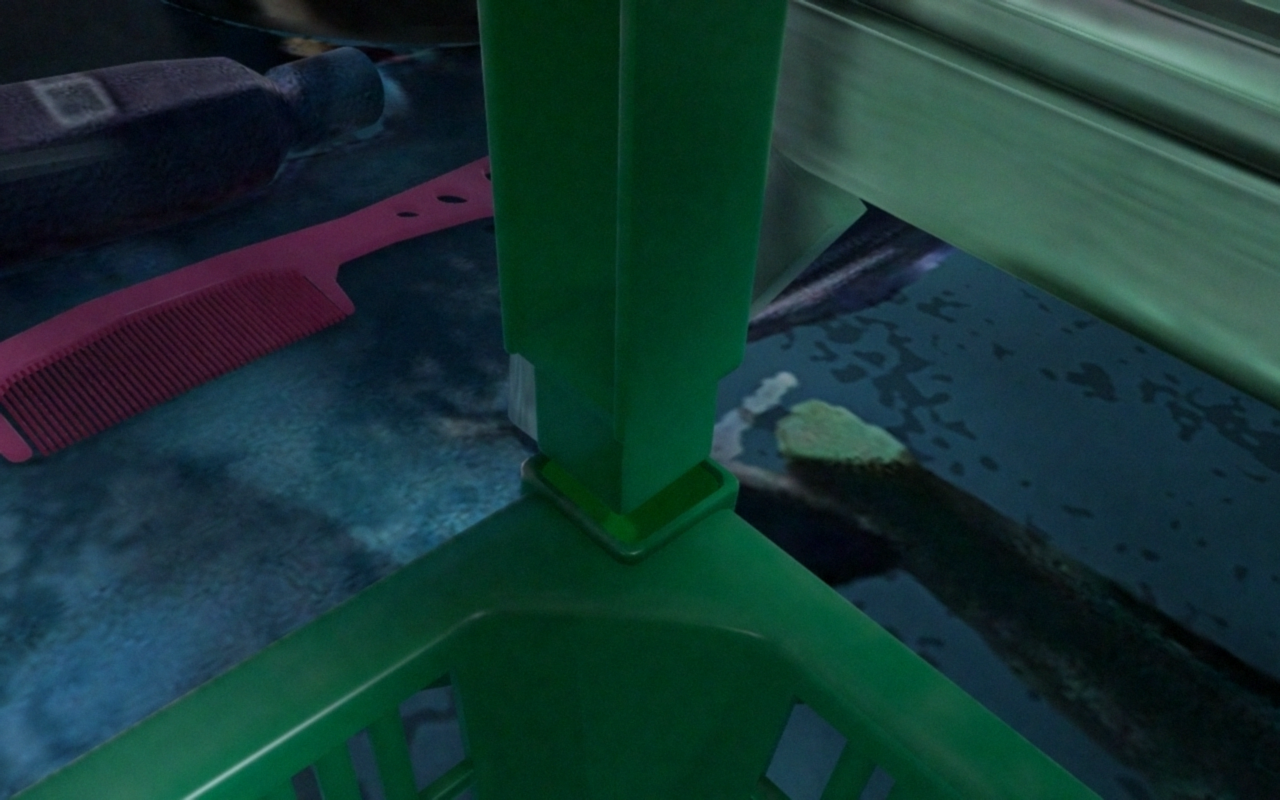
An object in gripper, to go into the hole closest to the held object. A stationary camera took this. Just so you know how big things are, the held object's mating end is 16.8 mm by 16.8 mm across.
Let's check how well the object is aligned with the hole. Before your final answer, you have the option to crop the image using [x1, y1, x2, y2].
[250, 20, 940, 710]
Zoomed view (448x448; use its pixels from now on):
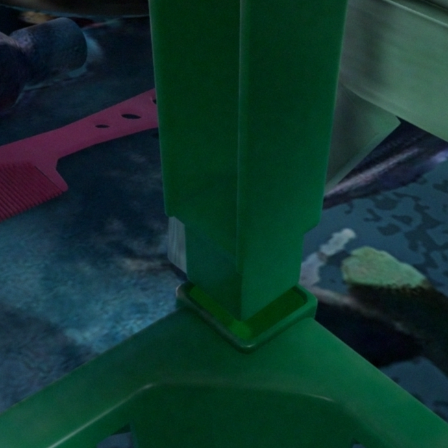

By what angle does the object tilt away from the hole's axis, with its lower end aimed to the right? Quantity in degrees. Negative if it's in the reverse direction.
+4

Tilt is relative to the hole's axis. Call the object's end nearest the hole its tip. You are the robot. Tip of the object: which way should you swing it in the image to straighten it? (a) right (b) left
b

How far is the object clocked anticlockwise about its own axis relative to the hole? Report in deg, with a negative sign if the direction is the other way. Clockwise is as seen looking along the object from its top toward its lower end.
-1

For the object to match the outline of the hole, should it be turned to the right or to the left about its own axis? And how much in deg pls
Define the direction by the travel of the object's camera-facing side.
1° right

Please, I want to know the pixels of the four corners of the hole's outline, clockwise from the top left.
(183, 288), (248, 251), (311, 298), (246, 341)

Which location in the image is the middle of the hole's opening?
(247, 293)

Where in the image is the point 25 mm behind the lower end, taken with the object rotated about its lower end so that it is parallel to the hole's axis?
(256, 179)

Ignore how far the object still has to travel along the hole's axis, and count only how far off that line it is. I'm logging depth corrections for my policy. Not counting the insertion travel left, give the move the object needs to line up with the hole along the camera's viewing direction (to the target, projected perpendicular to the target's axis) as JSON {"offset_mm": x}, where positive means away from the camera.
{"offset_mm": -1.9}

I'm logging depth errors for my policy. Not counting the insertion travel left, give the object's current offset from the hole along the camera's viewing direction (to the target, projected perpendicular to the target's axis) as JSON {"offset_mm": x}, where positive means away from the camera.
{"offset_mm": 1.9}

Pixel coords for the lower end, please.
(243, 281)

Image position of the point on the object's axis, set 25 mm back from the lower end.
(245, 185)

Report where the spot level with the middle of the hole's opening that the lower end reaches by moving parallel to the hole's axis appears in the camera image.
(242, 286)

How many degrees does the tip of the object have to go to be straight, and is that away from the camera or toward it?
5°, toward the camera

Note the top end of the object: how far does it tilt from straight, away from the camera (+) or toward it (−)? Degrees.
-5°

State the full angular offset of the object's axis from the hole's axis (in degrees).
6
